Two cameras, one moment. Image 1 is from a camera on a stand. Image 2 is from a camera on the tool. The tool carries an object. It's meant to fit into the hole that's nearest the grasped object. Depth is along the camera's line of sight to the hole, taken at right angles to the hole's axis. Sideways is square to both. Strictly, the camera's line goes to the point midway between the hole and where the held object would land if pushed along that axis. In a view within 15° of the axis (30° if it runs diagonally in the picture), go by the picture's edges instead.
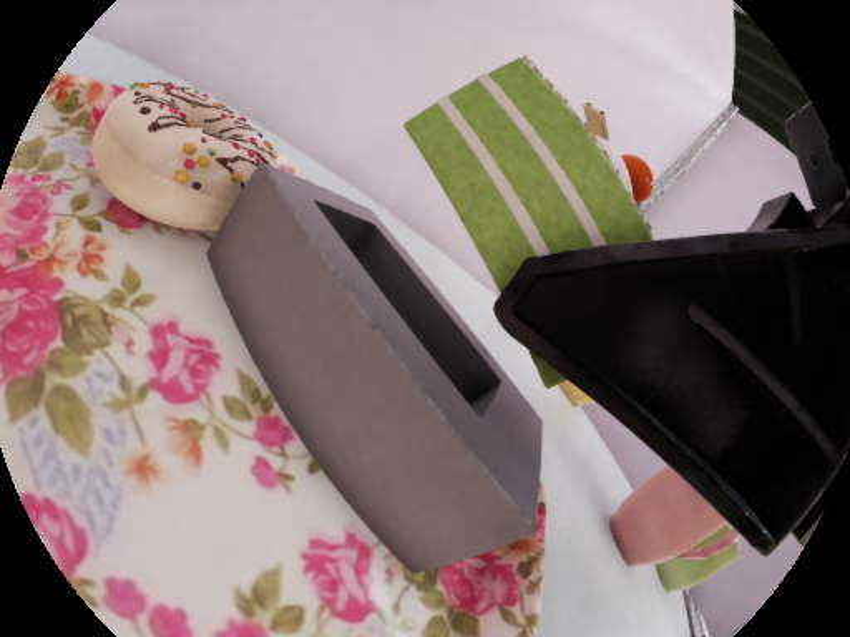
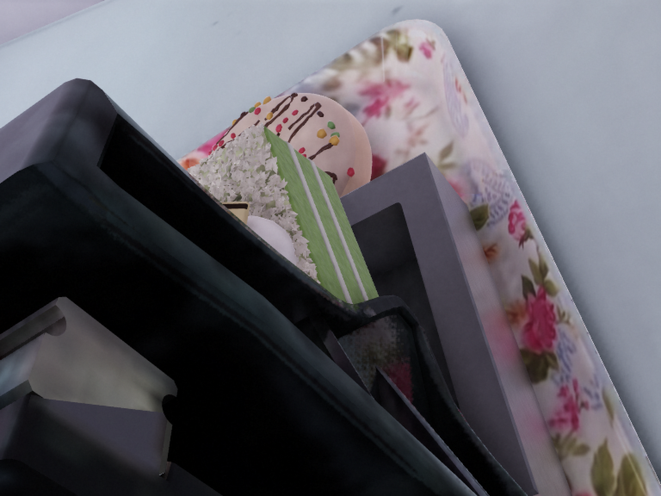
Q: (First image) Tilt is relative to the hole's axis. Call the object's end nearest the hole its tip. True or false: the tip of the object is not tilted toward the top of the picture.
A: False
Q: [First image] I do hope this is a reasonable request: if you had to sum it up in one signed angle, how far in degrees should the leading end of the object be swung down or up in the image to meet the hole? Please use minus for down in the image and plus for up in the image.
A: -13°
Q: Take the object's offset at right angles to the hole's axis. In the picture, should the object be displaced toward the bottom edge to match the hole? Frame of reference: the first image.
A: No
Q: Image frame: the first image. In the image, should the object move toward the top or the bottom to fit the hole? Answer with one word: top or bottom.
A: top
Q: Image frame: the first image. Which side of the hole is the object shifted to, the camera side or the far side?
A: The camera side, 4.5 mm.
